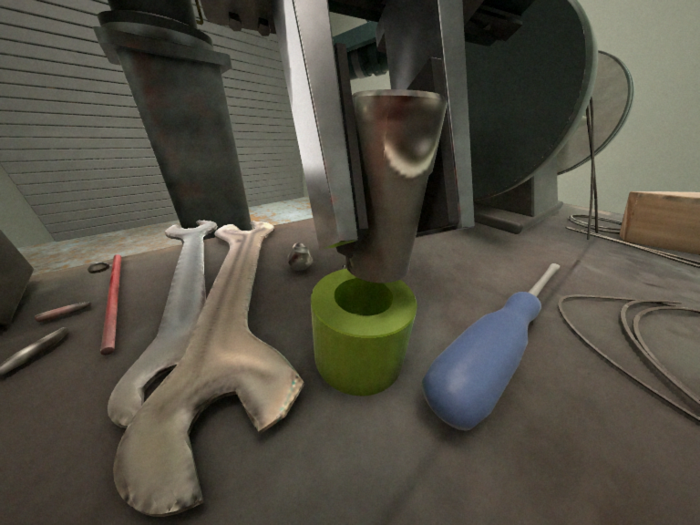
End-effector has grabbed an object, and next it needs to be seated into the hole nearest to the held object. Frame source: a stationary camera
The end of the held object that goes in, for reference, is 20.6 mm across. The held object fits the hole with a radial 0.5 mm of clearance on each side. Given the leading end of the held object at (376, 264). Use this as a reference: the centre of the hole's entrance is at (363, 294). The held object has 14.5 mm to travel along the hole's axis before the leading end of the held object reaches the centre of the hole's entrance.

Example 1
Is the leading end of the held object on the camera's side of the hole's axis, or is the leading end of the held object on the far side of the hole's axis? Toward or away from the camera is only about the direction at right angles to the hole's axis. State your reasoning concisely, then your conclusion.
Leading end at (376, 264), hole at (363, 294)
Gap along the axis ≈ 14.5 mm
Pushed straight in, it lands at (372, 298)
Its miss has a component of 2.9 px towards the camera
Scale that way ≈ 1.75 px/mm
Offset = 2.9 / 1.75 = 1.7 mm
Final answer: Camera's side
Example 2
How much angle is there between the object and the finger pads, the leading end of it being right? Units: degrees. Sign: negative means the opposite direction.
+1
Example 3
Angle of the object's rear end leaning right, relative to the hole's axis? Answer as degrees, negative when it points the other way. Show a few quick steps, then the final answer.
Leading end at (376, 264)
30 mm back along its center line: (388, 164)
If it were straight, that would be at (388, 164)
The difference has a component of 0.3 px right
At about 3.94 px/mm, that's 0.3 / 3.94 = 0.1 mm
Its rear end leans asin(0.1 / 30) = 0° that way
Final answer: 0
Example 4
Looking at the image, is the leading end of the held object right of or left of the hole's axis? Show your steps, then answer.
Leading end at (376, 264), hole at (363, 294)
Gap along the axis ≈ 14.5 mm
Pushed straight in, it lands at (372, 298)
Its miss has a component of 9.5 px right
Scale that way ≈ 2.76 px/mm
Offset = 9.5 / 2.76 = 3.4 mm
Final answer: Right
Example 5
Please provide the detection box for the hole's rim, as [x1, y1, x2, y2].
[334, 277, 393, 315]
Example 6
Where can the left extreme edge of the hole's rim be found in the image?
(334, 291)
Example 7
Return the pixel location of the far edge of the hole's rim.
(365, 278)
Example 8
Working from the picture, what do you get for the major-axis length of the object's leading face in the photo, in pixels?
63 px
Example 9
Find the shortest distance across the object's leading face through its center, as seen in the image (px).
33 px
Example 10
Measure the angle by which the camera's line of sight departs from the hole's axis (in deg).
51 degrees
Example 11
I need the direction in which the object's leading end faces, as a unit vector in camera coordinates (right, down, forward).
[-0.04, 0.85, 0.52]
